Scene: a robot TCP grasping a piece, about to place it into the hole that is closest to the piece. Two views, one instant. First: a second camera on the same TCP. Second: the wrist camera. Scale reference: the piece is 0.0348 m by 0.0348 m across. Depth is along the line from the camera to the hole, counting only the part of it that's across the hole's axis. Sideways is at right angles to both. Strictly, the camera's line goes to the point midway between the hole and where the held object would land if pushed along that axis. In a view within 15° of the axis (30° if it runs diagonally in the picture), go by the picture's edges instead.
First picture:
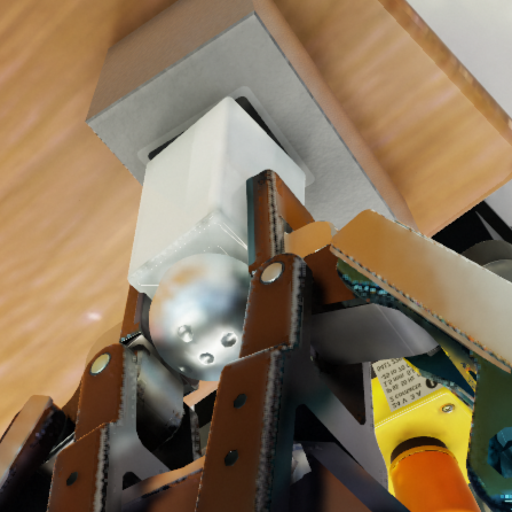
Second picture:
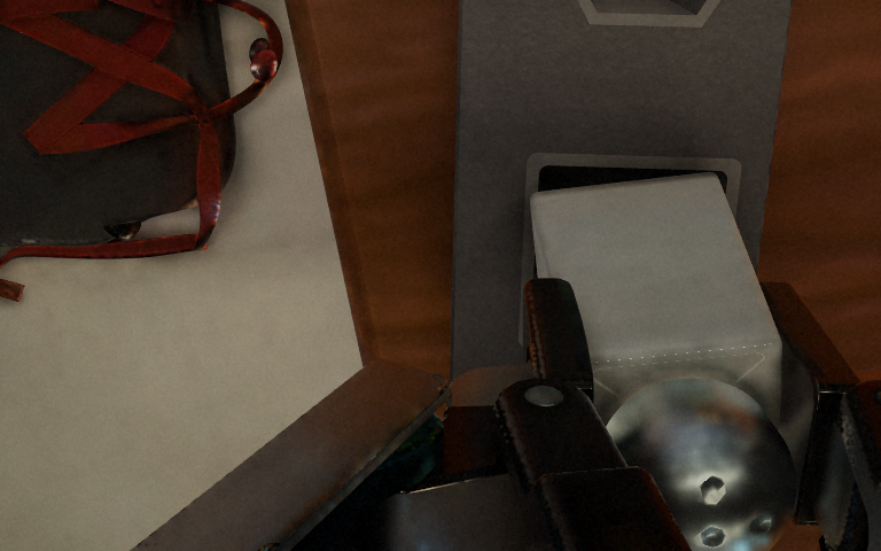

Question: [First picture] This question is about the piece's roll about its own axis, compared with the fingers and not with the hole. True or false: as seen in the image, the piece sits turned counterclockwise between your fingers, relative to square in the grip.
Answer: True

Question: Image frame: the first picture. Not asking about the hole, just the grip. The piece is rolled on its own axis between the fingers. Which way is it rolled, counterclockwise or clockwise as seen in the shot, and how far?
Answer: Counterclockwise, 7.3°

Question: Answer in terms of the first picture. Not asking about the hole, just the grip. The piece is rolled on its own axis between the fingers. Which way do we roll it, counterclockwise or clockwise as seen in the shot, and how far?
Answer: Clockwise, 7.3°

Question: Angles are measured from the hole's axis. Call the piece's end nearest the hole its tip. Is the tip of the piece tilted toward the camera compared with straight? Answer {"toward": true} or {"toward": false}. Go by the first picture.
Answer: {"toward": false}

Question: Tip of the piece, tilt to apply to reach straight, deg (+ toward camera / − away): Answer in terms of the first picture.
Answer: 4.6°

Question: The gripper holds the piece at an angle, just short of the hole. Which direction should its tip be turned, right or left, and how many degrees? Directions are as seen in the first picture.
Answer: Left, 4.4 degrees

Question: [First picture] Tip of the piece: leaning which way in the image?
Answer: Right

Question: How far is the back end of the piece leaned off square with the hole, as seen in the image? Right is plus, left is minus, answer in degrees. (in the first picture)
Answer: -4.4°

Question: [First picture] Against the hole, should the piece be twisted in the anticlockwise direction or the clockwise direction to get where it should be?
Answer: clockwise

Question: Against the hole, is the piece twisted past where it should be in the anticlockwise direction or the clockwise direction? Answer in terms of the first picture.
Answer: anticlockwise
